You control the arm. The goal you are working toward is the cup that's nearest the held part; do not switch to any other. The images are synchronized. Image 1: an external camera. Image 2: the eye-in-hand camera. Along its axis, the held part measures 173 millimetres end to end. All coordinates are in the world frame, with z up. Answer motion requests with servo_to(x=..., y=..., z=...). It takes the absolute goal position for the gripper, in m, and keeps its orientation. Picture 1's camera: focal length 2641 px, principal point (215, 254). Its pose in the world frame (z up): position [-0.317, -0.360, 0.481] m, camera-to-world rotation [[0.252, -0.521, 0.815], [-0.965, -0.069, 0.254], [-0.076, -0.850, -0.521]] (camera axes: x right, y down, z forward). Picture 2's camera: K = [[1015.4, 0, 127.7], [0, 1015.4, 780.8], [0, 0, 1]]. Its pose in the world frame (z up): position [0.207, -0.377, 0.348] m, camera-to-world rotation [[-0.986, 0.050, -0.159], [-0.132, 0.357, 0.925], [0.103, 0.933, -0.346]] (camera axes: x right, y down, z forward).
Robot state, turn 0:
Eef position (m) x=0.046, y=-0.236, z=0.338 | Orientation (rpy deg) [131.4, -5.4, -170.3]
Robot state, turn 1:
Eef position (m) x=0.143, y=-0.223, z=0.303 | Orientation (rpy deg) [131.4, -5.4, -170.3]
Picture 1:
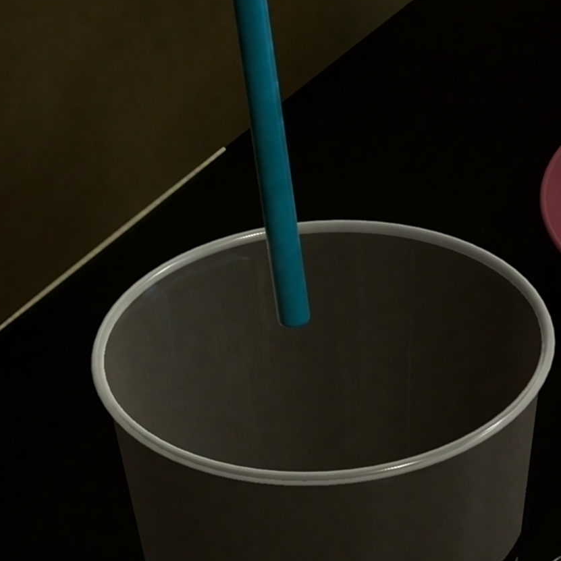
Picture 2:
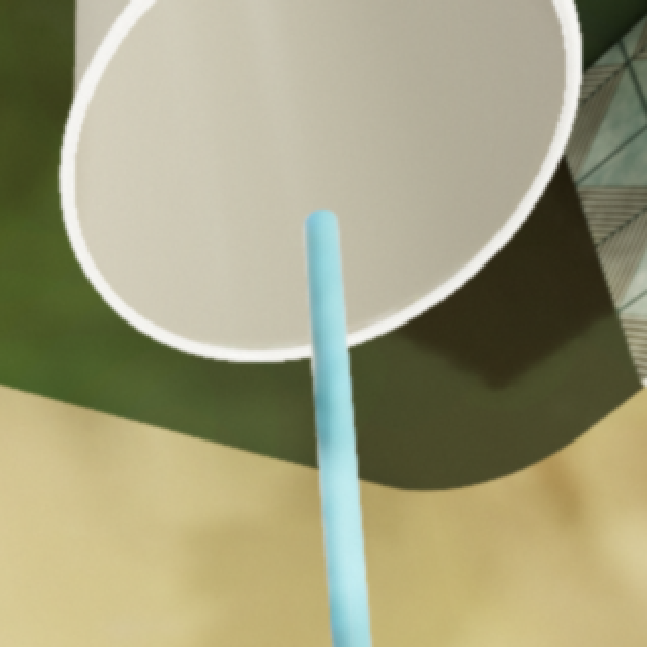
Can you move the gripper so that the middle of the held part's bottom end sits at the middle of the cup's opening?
servo_to(x=0.145, y=-0.228, z=0.298)

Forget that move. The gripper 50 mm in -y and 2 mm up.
servo_to(x=0.143, y=-0.273, z=0.305)

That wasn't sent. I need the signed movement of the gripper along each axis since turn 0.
x=0.097, y=0.013, z=-0.035
